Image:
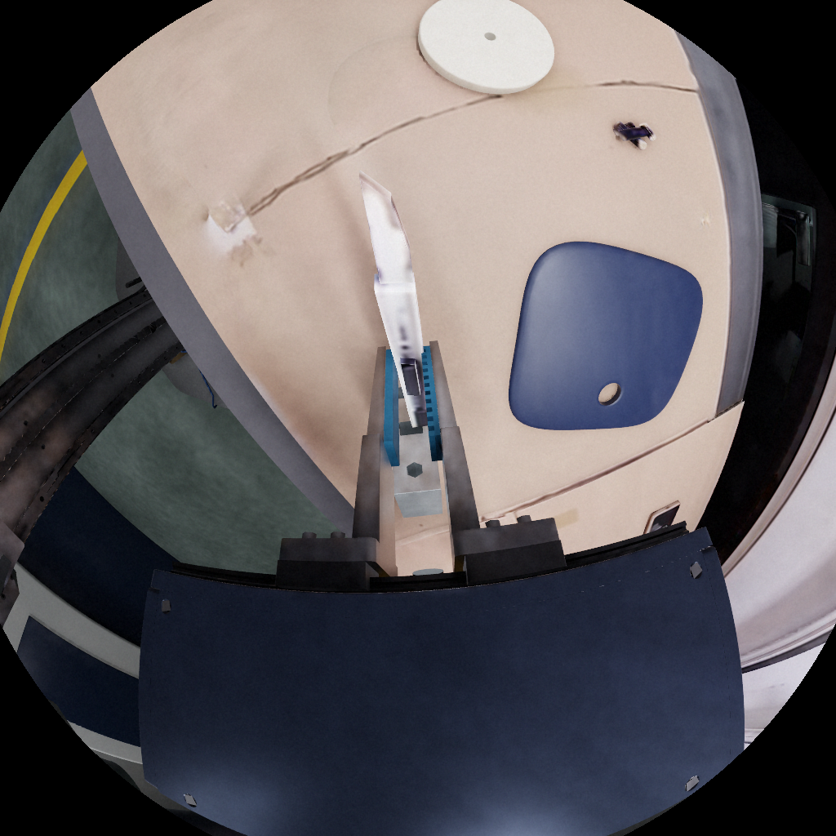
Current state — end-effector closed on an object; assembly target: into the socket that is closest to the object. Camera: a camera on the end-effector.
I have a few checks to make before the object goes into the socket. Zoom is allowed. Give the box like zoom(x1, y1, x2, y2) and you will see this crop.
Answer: zoom(360, 350, 470, 460)
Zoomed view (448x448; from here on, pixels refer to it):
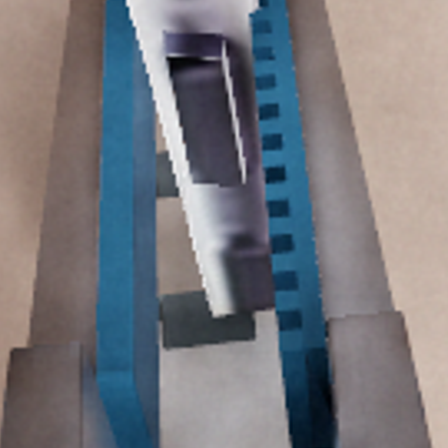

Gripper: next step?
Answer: Tilt the object's tail end 14° farther from the camera, pivoting on its leading end. Shift the object 8 mm left. Then slide it straight in.
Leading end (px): (252, 289)
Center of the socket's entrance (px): (207, 317)
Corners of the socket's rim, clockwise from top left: (159, 295), (251, 284), (256, 339), (162, 350)
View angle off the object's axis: 21°
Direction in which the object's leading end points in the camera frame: [0.07, 0.37, 0.93]
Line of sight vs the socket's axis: 35°
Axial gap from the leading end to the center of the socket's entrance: 6 mm
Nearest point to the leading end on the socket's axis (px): (203, 297)
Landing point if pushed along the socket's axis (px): (254, 309)
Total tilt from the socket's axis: 14°
